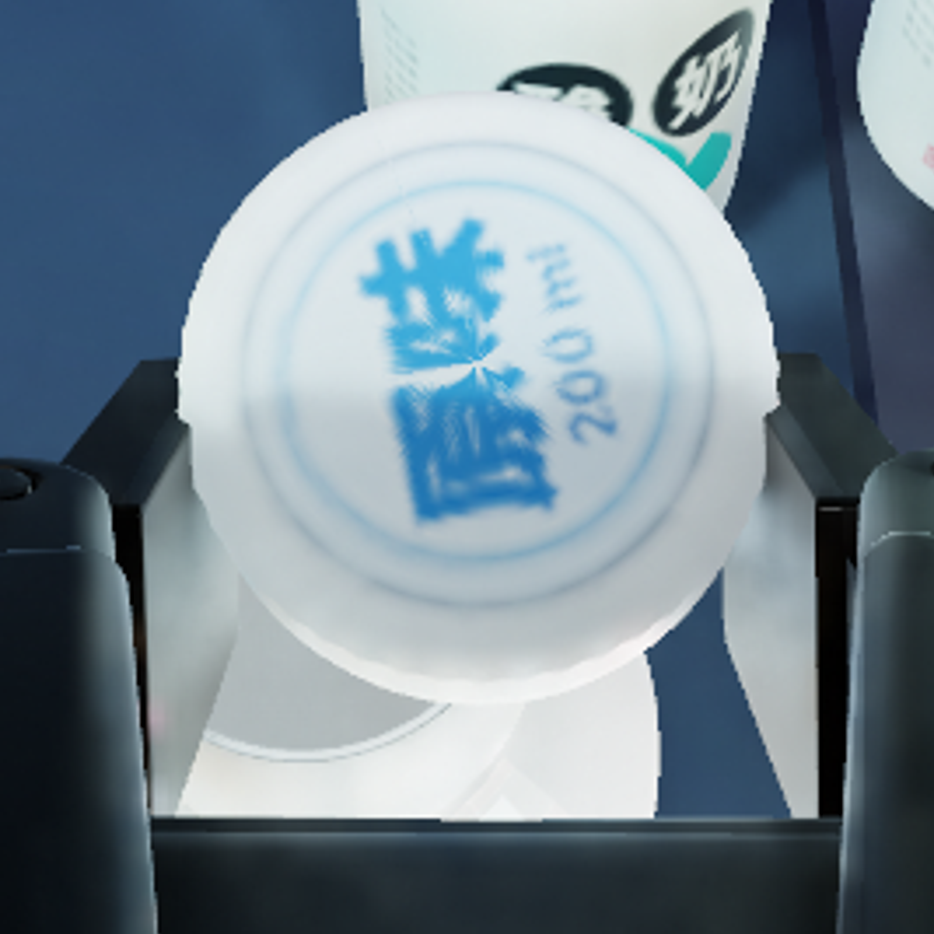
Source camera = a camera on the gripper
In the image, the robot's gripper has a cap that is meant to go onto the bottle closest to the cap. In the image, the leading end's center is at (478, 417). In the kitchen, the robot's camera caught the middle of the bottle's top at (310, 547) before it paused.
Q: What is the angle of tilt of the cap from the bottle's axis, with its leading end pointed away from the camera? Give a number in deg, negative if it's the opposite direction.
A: 15

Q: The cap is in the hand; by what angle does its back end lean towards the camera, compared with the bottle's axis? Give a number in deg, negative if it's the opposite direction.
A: 15

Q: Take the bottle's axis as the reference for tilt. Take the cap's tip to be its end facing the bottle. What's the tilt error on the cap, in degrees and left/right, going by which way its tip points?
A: 2° right

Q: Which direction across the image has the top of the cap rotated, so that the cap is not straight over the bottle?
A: Left

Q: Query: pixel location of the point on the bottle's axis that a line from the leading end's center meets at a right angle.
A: (303, 498)

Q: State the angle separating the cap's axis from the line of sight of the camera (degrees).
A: 12°

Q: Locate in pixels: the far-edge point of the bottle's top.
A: (302, 349)

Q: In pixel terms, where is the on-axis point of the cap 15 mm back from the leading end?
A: (476, 370)

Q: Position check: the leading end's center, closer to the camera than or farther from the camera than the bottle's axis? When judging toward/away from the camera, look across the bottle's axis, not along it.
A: Farther

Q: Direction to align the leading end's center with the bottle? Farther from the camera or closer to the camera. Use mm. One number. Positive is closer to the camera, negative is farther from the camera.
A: 5.3

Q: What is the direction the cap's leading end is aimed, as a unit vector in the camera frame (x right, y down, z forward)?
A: [0.02, 0.38, 0.93]

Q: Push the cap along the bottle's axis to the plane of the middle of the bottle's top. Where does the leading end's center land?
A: (477, 468)

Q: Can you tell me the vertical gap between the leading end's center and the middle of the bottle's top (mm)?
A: 8.5 mm
